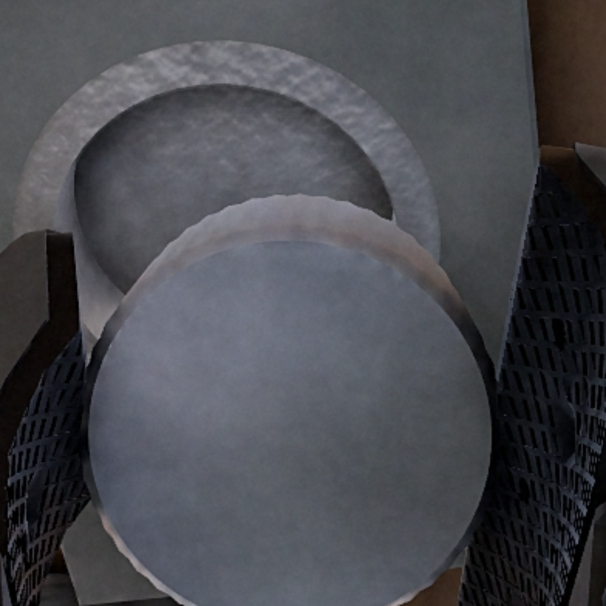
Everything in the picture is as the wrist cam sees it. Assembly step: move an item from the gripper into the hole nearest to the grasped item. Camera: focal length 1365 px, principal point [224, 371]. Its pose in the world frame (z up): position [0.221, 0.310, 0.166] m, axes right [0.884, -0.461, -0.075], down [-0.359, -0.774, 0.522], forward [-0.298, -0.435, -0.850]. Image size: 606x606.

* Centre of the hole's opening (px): [224, 249]
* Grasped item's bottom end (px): [293, 374]
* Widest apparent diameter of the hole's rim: 345 px
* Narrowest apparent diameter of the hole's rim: 308 px
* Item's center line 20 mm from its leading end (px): [289, 428]
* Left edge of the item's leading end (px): [115, 353]
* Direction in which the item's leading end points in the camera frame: [0.07, -0.23, 0.97]
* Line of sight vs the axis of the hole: 27°
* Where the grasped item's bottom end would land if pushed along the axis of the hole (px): [300, 258]

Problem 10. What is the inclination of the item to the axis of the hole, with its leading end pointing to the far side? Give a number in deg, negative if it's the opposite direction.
18

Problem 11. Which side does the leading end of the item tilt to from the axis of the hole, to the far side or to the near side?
Far side

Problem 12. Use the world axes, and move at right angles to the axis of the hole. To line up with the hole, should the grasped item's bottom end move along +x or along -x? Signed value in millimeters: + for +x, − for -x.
-7.6

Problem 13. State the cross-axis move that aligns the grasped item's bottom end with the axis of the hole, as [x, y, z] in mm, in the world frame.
[-7.6, 4.9, 0.0]

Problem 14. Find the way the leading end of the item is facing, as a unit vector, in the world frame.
[-0.14, -0.28, -0.95]

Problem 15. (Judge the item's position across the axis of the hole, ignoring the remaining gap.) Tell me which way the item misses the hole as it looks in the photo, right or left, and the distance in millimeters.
Right, 9.0 millimeters

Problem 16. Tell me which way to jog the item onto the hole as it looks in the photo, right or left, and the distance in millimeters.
Left, 9.0 millimeters

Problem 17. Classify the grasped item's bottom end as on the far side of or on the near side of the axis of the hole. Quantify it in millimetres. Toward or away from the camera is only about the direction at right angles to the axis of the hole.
Far side, 0.1 mm
